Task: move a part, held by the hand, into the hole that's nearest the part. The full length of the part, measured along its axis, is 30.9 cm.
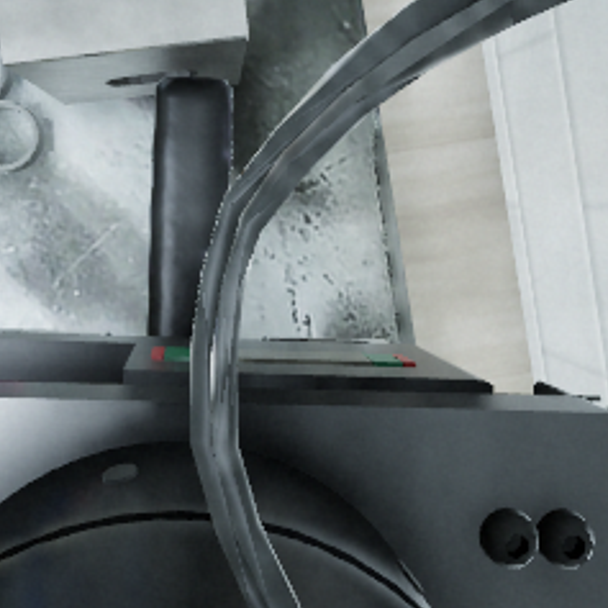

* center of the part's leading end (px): (194, 77)
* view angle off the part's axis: 77.3 deg
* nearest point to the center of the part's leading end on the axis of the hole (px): (153, 91)
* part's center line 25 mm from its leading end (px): (191, 173)
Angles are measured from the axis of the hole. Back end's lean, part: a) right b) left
b
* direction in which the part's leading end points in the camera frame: [0.04, -1.00, -0.03]
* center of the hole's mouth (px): (151, 78)
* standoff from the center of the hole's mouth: 3.5 mm
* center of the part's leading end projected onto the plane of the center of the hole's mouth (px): (193, 64)
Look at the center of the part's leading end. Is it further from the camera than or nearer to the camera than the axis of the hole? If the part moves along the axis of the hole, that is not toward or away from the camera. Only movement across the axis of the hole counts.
nearer
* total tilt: 8.9 deg
